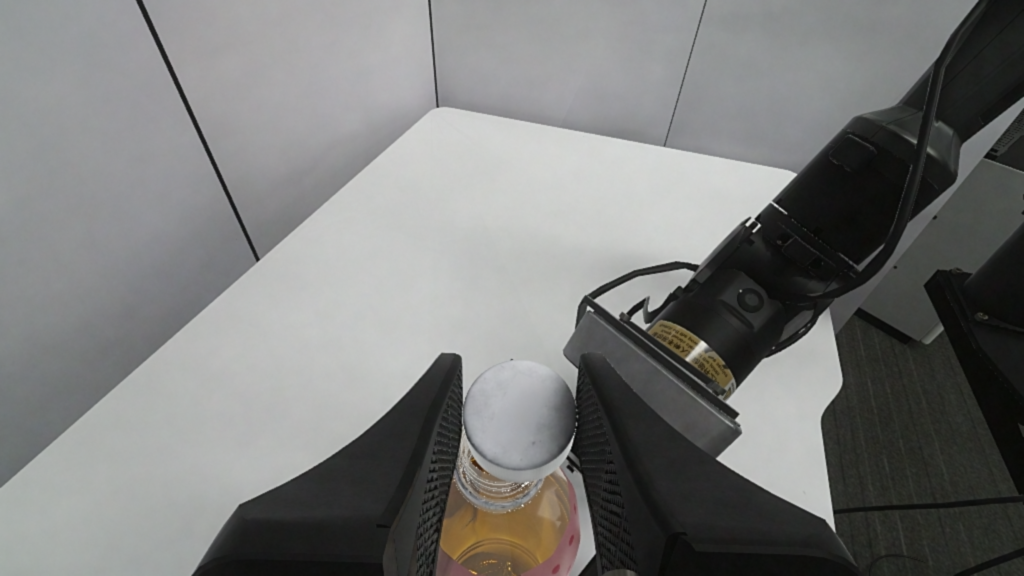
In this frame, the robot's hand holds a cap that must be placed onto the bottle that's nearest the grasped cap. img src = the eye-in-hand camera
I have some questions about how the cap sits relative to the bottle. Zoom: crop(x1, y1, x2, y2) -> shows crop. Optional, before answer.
crop(430, 320, 660, 550)
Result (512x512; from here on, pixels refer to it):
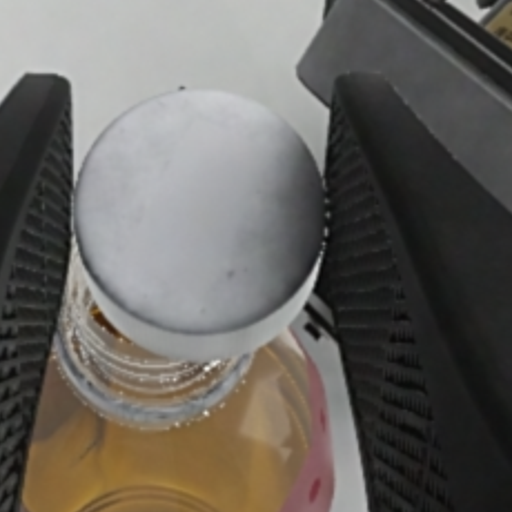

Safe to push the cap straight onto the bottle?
No. Swing the cap's upper end 3° right and 9° away from the camera, pivoting on its lower end. Move the cap 5.7 mm left and 1.8 mm away from the camera. Then slide it straight on.

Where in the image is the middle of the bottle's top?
[155, 269]

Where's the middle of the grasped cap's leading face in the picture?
[200, 237]

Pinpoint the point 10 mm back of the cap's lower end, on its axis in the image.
[199, 207]

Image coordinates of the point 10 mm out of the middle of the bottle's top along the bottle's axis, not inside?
[156, 231]

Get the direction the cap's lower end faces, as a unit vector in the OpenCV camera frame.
[0.02, 0.60, 0.80]

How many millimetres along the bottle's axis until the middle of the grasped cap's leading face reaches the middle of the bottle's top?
12.2 mm

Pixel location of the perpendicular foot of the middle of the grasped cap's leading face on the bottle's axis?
[156, 222]

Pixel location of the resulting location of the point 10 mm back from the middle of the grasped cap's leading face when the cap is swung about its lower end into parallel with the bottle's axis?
[203, 195]

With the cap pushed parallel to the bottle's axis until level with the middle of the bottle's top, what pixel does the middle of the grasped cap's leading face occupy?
[196, 283]
